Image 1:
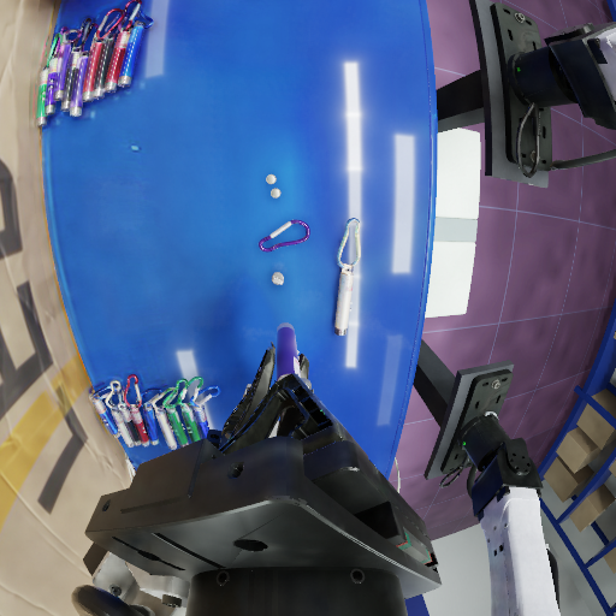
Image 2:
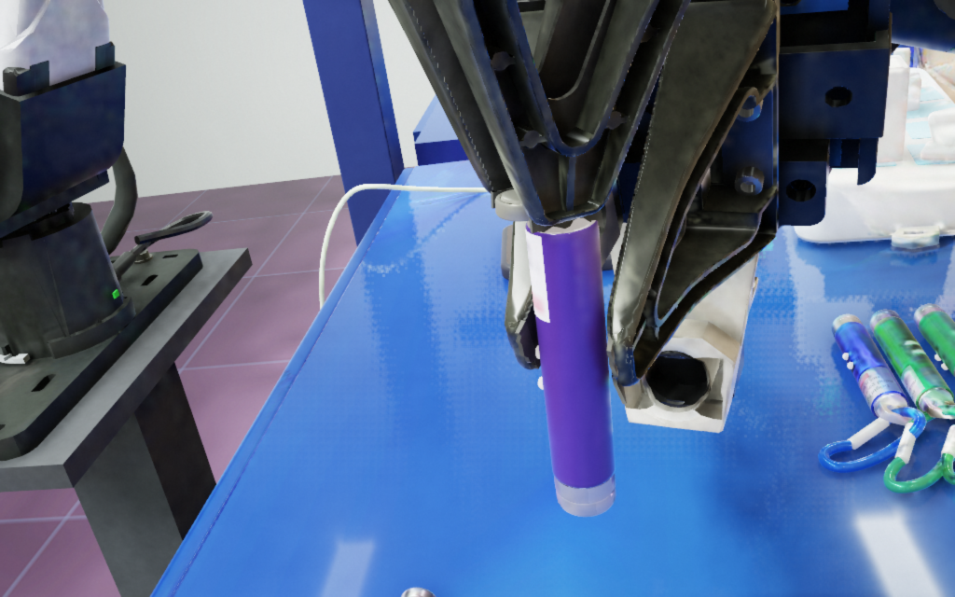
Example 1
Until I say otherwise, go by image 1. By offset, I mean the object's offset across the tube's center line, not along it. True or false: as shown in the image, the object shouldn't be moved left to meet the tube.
False

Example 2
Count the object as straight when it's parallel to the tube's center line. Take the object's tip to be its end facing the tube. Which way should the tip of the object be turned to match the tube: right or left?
Left

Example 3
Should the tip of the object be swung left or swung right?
It should be swung left.
